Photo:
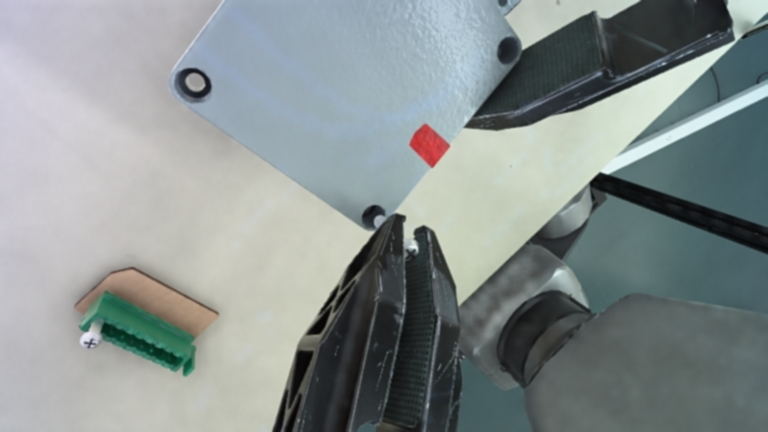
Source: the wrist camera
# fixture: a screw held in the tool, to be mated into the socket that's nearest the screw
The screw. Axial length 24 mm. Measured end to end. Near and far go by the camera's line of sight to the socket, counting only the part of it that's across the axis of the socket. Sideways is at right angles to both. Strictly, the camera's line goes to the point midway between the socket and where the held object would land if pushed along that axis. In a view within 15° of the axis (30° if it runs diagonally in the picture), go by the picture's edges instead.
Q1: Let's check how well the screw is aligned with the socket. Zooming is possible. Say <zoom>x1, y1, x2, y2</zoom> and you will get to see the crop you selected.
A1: <zoom>330, 180, 430, 280</zoom>
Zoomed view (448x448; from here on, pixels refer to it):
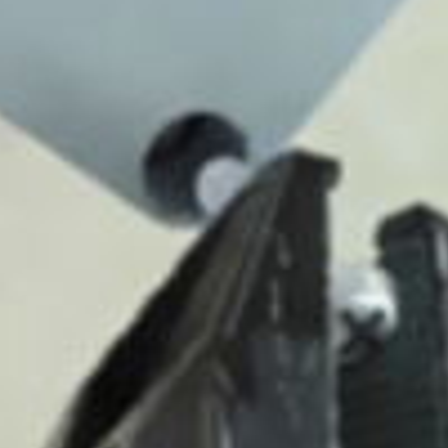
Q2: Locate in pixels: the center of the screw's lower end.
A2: (219, 180)
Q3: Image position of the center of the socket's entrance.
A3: (196, 165)
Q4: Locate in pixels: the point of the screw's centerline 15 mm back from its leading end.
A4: (302, 268)
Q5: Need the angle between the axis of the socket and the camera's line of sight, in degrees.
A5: 31.4
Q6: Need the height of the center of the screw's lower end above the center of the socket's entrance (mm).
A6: 1.0
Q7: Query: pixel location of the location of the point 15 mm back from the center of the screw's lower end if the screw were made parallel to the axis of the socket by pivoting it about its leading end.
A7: (303, 267)
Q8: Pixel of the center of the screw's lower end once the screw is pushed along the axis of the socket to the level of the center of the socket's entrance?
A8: (213, 174)
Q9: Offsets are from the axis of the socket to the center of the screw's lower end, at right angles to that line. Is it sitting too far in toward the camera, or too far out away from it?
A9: Too far out away from it
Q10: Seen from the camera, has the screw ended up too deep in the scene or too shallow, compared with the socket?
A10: Too deep
